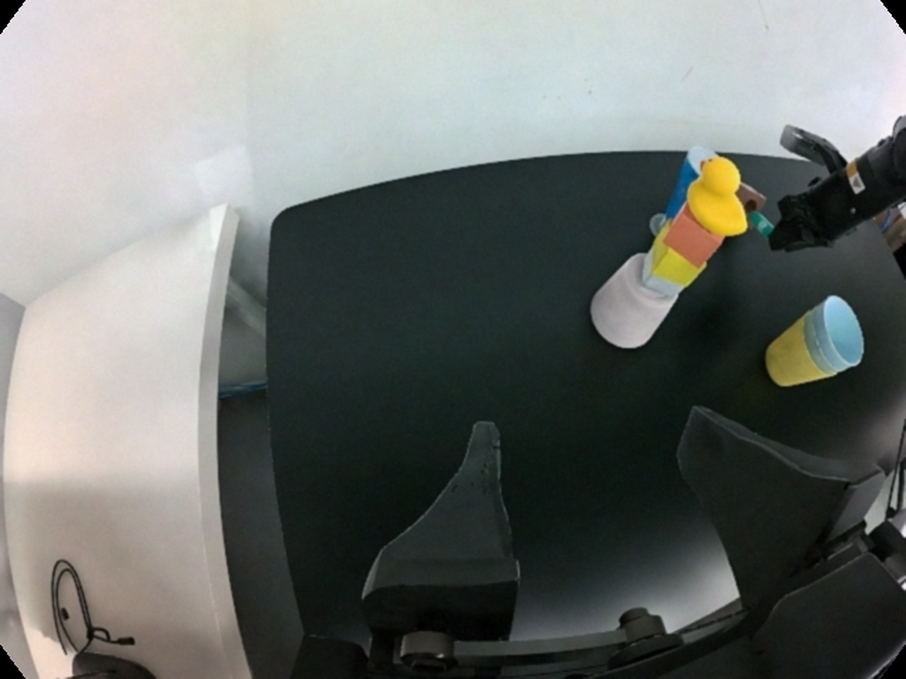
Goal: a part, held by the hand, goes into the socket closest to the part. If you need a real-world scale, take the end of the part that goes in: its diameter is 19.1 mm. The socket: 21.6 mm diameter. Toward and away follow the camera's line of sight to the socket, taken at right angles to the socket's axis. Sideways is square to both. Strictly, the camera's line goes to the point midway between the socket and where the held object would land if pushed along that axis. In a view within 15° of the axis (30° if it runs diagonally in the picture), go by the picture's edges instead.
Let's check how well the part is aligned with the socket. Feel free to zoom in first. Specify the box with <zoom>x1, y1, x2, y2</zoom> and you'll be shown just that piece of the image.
<zoom>690, 130, 840, 280</zoom>
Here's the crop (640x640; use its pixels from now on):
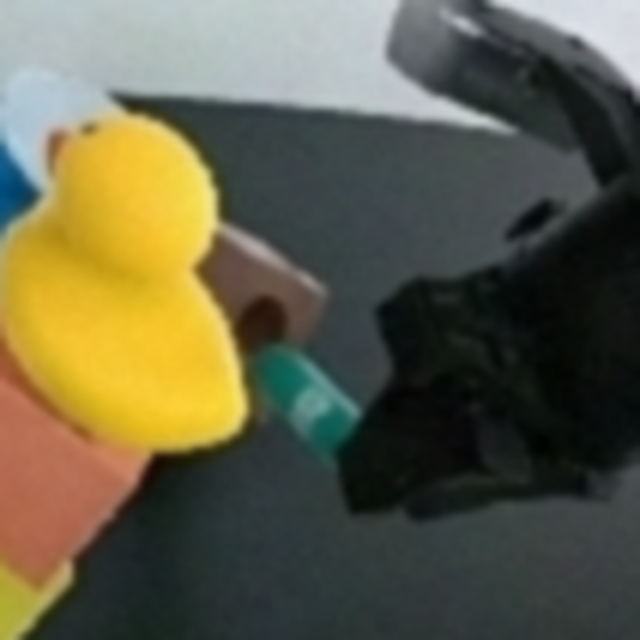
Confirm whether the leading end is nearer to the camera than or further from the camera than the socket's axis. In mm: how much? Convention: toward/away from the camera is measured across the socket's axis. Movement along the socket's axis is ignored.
Can't tell exactly from this view: somewhere between 9 mm further and 20 mm further. I'd look again from closer, or from another side.
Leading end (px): (269, 364)
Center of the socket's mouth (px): (262, 326)
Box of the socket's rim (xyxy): [236, 295, 287, 357]
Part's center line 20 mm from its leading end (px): (303, 397)
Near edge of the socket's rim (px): (243, 310)
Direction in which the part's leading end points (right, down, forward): [0.02, -0.72, 0.69]
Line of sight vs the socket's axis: 43 degrees
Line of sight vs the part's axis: 48 degrees
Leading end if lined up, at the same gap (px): (264, 328)
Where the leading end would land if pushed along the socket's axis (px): (268, 362)
